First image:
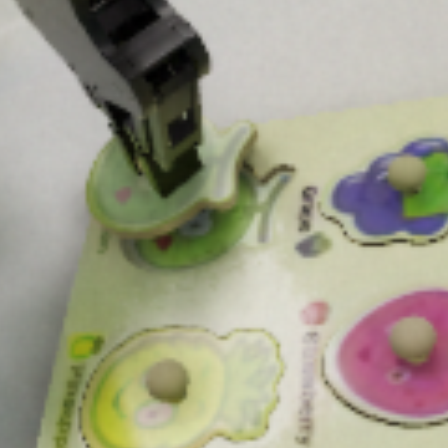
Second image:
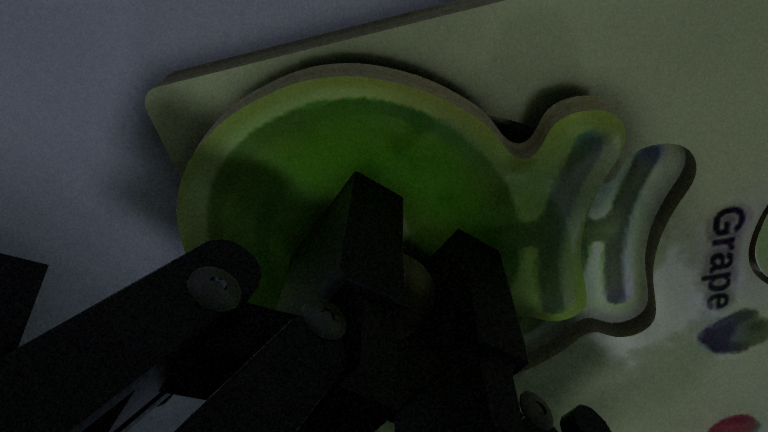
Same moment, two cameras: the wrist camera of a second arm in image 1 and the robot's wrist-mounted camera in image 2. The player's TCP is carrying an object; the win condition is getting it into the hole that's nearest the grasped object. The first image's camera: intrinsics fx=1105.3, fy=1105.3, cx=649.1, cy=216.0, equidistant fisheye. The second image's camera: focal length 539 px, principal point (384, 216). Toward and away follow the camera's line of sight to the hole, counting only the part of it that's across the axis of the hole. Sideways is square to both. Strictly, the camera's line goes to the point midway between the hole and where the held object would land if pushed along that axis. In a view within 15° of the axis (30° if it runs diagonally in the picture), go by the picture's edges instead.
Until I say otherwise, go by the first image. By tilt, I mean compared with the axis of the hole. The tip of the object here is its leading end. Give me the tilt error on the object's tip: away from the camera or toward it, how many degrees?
Away from the camera, 4.9°
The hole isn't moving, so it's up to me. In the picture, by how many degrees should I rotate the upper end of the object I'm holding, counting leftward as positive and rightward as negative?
-2.4°
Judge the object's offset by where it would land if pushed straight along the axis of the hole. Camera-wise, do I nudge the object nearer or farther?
nearer
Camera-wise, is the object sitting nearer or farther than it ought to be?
farther
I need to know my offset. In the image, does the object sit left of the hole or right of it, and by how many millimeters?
Left of it, 6 mm
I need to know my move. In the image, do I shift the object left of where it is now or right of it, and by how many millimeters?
Right of it, 6 mm
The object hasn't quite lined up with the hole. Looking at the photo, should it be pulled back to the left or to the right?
It should be pulled back to the right.
